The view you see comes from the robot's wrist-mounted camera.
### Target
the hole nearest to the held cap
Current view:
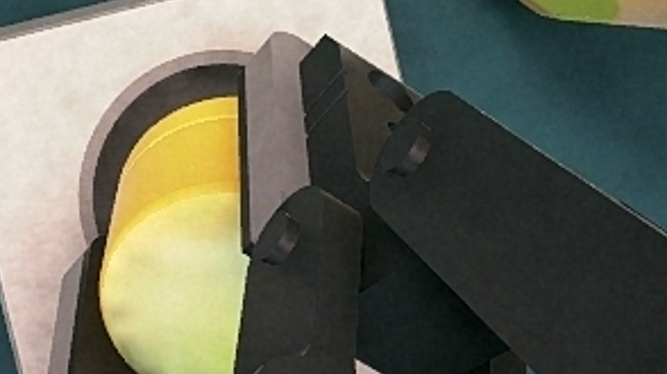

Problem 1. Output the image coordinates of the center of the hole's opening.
[221, 192]

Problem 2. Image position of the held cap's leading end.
[245, 207]

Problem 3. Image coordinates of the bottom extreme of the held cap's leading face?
[248, 312]

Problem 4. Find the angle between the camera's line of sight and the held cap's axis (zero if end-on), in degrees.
33.4°

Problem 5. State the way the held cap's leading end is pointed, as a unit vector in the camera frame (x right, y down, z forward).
[0.09, -0.41, 0.91]

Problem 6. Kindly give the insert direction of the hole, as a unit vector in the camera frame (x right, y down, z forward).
[-0.18, -0.01, 0.98]

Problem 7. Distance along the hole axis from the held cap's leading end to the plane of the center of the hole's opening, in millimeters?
Hard to tell from nearly end-on: roughly 10 to 32 mm. A look from the side would help.

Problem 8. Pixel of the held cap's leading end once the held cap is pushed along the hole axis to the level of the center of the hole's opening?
[220, 187]

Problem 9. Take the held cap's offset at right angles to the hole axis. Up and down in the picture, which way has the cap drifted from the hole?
Up

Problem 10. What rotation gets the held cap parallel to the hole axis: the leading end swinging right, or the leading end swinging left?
left

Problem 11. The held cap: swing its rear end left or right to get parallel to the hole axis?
right

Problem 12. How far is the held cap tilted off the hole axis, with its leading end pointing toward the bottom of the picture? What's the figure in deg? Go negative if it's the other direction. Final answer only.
-23.9

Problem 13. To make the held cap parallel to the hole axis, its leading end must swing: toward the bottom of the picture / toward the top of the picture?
down
